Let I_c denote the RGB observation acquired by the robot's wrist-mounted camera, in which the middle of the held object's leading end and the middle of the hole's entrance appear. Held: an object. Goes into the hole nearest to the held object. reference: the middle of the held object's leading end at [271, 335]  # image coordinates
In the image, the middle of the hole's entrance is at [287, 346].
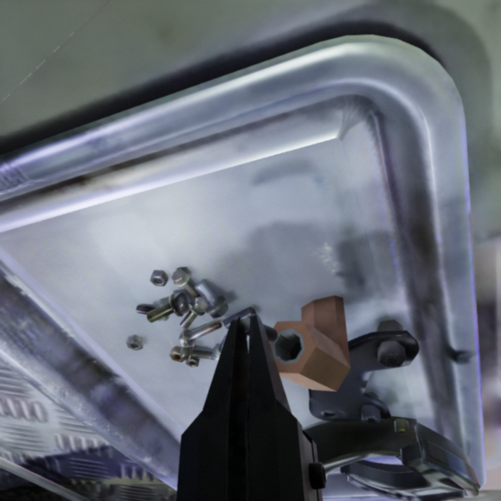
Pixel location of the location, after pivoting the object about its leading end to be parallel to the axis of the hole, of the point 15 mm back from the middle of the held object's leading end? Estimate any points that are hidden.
[248, 322]

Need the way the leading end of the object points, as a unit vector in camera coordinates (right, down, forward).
[0.43, 0.31, 0.85]

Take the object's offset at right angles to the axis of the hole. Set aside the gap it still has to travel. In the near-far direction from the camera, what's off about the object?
It's too far from the camera.

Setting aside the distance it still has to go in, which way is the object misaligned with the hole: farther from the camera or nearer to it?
Farther

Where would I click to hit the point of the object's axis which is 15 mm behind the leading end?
[251, 327]

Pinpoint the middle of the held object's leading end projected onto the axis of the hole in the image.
[281, 342]

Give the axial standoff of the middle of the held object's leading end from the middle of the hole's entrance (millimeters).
4.9 mm

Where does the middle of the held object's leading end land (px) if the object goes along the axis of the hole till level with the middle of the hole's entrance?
[277, 339]

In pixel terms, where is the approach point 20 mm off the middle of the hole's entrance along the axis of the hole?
[258, 329]

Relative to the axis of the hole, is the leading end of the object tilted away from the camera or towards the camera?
Away

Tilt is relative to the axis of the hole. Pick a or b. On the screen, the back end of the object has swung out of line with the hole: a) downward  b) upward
a

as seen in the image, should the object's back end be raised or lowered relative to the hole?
it should be raised.
